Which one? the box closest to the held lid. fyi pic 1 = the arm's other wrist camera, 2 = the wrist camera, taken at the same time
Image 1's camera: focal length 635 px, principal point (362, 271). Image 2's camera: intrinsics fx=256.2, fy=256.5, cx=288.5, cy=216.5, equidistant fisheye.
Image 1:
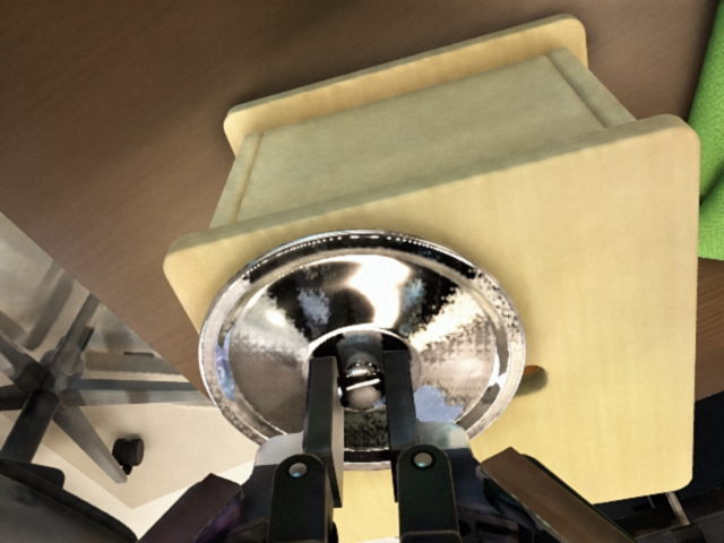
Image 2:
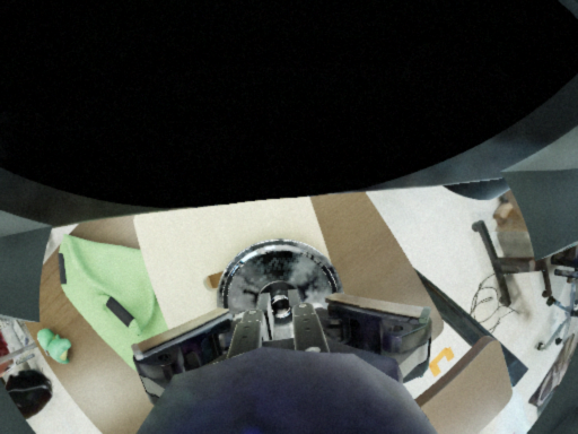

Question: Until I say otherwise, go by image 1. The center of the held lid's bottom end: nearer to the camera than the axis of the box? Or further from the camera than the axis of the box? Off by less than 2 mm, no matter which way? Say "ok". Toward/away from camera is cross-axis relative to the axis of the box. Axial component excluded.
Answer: Nearer
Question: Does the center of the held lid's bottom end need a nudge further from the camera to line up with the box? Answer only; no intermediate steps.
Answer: Yes
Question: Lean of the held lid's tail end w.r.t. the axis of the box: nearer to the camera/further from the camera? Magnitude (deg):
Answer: Further, 1.0 deg
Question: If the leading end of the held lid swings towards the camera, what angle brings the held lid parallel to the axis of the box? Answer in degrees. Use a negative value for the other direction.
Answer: -1.0
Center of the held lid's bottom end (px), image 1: (362, 363)
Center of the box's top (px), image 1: (462, 390)
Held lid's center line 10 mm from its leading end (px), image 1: (362, 387)
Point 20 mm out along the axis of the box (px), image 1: (471, 437)
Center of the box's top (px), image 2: (236, 278)
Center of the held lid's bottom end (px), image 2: (280, 302)
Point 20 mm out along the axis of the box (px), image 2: (232, 283)
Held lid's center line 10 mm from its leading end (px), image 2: (280, 306)
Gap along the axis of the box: 7.5 mm
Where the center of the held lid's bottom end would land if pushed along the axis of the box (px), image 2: (280, 299)
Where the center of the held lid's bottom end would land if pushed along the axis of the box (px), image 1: (362, 347)
